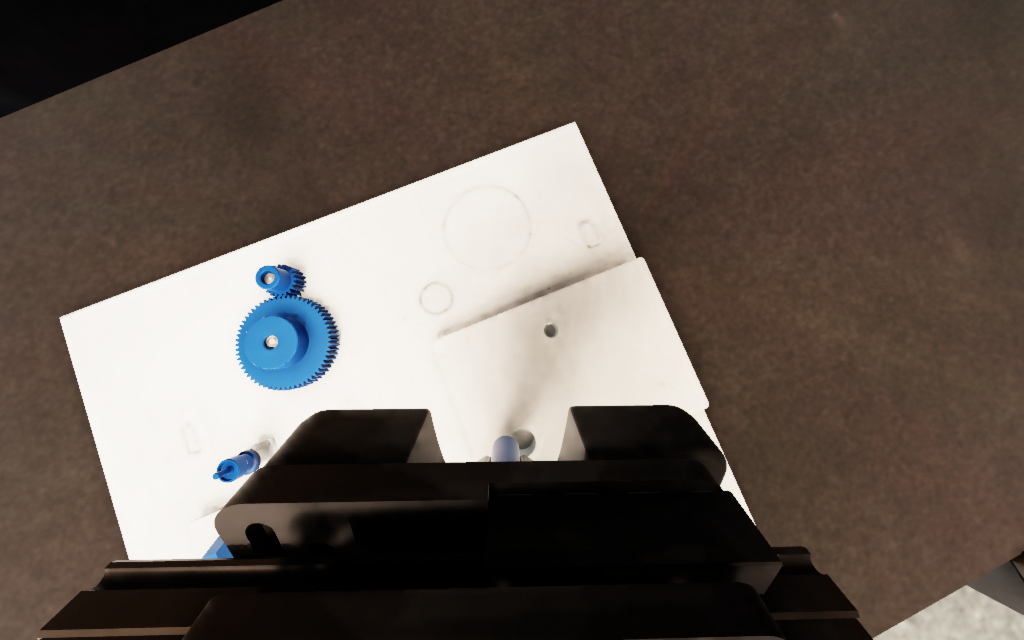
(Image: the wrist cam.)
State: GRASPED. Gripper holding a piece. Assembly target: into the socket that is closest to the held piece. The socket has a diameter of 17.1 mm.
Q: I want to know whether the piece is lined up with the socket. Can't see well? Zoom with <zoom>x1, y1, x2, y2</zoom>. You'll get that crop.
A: <zoom>440, 400, 550, 510</zoom>
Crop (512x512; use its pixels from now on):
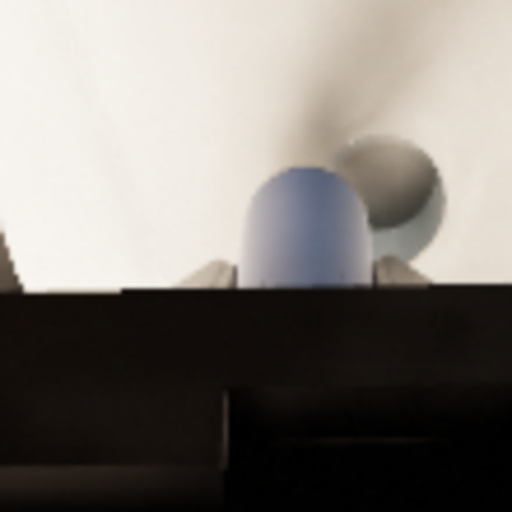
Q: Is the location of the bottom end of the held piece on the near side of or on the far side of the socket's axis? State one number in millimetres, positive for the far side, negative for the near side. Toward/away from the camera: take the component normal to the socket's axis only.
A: -1
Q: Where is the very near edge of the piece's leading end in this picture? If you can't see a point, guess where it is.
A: [302, 164]
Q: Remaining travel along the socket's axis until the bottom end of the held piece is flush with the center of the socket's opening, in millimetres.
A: 11 mm
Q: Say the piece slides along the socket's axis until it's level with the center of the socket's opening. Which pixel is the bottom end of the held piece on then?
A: [306, 200]
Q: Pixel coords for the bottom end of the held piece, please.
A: [305, 228]
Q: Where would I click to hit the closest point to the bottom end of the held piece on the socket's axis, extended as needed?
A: [385, 229]
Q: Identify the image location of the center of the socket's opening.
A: [381, 200]
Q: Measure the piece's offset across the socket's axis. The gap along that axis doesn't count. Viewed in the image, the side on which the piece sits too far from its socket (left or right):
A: Left
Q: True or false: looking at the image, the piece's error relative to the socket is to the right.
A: False
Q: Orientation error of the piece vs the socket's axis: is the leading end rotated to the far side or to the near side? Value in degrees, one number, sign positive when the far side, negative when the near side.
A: -1
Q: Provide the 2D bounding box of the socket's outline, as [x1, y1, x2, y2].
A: [317, 135, 445, 267]
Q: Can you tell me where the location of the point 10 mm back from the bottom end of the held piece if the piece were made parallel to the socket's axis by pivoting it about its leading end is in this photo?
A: [304, 257]
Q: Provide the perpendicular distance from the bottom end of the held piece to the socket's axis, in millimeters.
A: 10
